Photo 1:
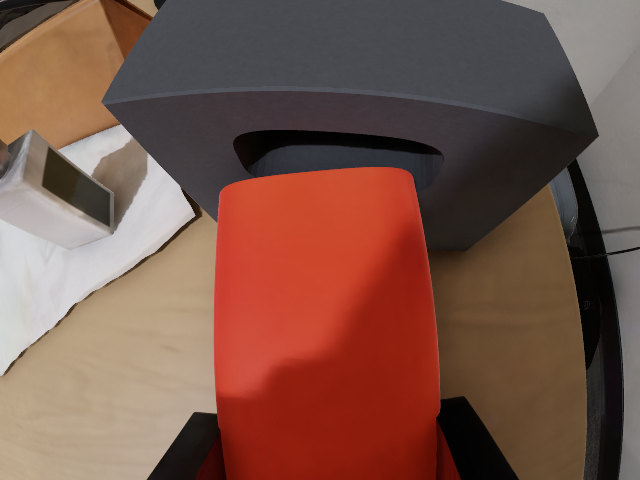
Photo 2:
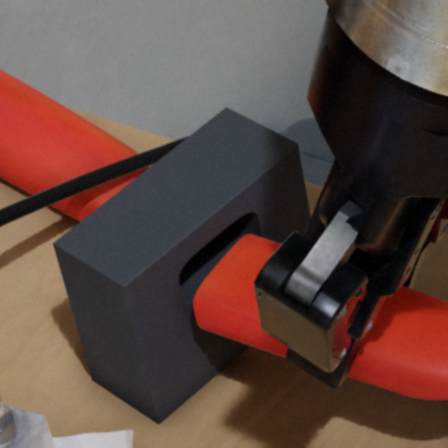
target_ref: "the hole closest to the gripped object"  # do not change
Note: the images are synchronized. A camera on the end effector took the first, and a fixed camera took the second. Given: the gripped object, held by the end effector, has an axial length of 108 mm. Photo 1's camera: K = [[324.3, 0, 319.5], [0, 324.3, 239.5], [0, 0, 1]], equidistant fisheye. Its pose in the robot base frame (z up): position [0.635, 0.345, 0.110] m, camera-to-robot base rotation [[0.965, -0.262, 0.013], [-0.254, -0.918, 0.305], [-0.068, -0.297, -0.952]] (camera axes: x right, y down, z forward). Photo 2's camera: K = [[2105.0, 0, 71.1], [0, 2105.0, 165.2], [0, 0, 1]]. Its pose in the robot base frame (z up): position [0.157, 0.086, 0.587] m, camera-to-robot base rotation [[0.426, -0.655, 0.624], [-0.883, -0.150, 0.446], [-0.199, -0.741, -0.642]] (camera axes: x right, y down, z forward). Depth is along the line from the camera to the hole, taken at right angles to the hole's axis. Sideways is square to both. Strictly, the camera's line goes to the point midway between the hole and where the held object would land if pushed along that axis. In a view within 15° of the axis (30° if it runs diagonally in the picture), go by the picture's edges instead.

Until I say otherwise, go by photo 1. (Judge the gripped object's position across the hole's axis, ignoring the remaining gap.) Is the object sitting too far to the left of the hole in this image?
Yes

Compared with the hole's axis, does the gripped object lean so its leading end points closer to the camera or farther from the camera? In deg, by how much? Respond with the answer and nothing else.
farther, 4°

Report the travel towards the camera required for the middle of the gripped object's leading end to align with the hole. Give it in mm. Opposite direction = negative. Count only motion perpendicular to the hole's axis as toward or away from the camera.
6.1

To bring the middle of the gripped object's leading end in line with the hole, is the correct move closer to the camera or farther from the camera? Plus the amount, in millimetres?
closer, 6.1 mm

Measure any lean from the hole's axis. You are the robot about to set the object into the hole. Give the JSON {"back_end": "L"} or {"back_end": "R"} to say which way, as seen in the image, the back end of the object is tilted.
{"back_end": "R"}

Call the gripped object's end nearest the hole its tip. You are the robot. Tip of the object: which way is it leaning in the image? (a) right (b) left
b
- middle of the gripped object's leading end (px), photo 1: (316, 194)
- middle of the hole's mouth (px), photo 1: (336, 163)
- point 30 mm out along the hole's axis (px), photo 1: (318, 313)
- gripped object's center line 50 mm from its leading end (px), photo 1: (331, 441)
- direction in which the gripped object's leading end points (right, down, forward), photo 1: [-0.06, -0.94, 0.35]
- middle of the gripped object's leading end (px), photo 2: (224, 280)
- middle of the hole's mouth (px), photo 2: (220, 257)
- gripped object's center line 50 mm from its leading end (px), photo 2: (339, 318)
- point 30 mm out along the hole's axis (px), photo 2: (279, 292)
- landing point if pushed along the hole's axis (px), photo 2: (215, 275)
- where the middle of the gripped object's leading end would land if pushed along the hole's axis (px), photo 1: (319, 175)

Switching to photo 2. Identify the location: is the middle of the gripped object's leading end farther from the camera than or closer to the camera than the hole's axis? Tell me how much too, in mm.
farther, 2.7 mm

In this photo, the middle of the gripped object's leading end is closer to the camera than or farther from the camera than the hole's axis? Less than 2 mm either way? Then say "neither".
farther

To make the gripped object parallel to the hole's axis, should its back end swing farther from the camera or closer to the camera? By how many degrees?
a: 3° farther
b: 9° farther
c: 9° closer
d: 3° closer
d

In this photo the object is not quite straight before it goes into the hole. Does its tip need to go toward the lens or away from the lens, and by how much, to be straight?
Away from the lens, 3°
